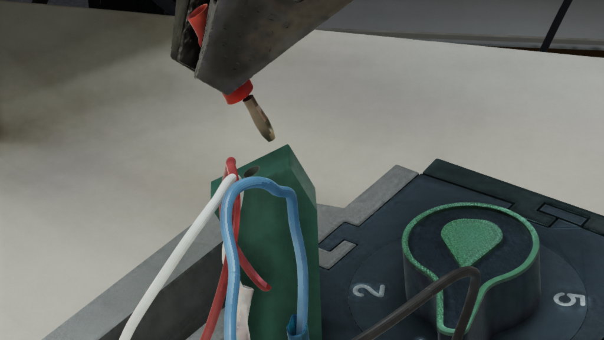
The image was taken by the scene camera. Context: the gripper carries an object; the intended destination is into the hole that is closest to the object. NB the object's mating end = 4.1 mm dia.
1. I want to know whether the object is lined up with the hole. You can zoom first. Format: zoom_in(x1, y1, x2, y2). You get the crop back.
zoom_in(200, 40, 340, 180)
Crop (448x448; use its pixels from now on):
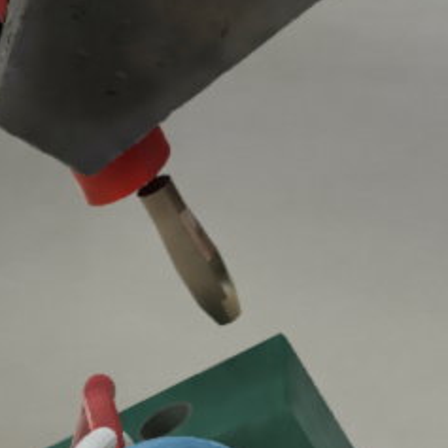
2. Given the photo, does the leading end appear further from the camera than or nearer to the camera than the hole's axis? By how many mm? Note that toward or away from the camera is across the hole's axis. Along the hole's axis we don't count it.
further, 1.7 mm
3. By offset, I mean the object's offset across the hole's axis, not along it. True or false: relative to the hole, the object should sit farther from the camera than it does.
False
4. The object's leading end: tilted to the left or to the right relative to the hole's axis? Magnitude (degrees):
left, 2.8 degrees
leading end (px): (229, 318)
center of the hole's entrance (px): (164, 421)
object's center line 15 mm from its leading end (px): (154, 180)
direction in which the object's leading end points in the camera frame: [0.43, 0.80, 0.41]
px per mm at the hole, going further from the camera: 4.6
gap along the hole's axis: 4.5 mm
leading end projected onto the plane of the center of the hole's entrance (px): (253, 357)
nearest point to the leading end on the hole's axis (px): (140, 382)
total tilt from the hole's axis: 3.0 degrees
